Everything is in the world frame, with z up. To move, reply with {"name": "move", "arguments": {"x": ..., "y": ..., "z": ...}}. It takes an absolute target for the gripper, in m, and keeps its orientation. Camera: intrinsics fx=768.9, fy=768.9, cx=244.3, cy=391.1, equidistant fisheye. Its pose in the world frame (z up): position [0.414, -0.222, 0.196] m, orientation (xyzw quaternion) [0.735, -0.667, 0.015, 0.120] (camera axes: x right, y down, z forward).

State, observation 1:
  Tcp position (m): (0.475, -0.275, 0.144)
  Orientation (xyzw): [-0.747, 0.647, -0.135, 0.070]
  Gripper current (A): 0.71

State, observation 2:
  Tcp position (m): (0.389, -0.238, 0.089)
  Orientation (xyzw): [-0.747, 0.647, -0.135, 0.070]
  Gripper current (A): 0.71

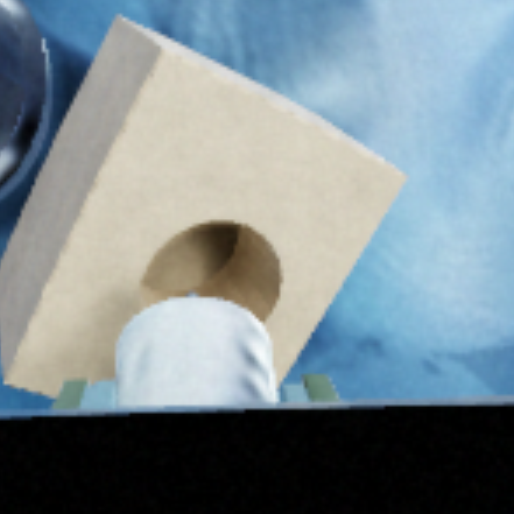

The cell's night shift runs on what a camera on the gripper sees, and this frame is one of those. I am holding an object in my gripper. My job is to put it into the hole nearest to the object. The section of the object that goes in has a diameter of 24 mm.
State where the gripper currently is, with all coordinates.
(0.389, -0.238, 0.089)

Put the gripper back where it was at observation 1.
{"name": "move", "arguments": {"x": 0.475, "y": -0.275, "z": 0.144}}

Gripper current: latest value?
0.71 A

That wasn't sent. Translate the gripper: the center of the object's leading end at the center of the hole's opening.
{"name": "move", "arguments": {"x": 0.390, "y": -0.242, "z": 0.087}}
